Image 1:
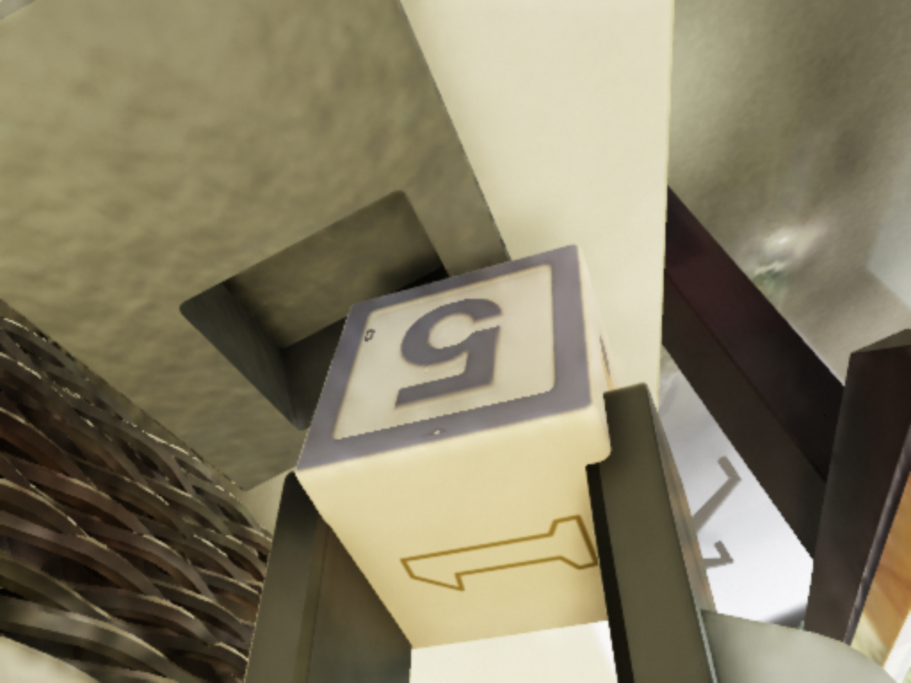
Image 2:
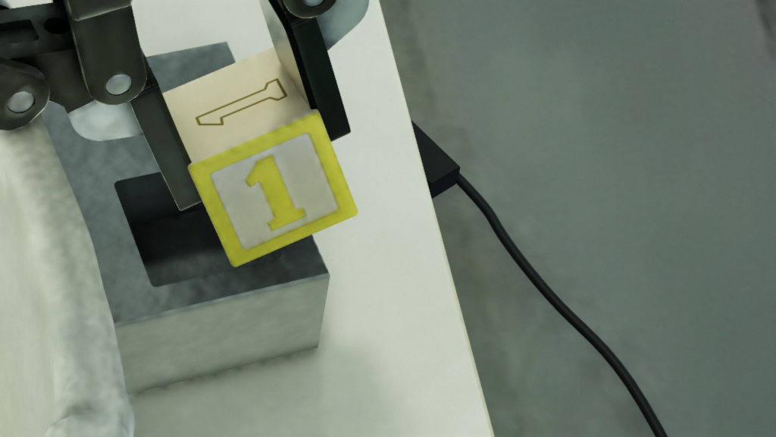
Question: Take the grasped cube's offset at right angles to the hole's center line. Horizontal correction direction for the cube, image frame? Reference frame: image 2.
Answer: left
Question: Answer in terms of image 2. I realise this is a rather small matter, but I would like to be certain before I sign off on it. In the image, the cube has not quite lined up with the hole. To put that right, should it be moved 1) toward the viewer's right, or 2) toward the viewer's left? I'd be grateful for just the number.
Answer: 2
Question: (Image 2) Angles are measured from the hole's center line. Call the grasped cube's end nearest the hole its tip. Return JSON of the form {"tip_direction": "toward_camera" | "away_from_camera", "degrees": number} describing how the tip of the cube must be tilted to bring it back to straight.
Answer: {"tip_direction": "away_from_camera", "degrees": 10.6}
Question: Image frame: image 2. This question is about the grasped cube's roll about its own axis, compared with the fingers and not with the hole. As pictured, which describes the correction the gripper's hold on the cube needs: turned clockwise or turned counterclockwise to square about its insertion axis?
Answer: It needs to be turned counterclockwise.
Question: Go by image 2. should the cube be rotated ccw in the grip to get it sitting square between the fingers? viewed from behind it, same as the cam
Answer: yes
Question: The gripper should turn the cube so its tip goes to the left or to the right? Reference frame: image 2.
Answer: So the tip goes to the left.
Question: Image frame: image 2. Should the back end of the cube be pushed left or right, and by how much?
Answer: Right, 22.5°
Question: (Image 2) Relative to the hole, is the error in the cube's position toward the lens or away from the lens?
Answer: Toward the lens
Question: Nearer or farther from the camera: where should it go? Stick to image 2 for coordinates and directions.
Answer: farther
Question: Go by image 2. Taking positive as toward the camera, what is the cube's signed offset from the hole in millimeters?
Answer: +2 mm
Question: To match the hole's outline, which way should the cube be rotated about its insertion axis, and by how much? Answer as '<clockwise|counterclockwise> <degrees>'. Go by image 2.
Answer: counterclockwise 2.1
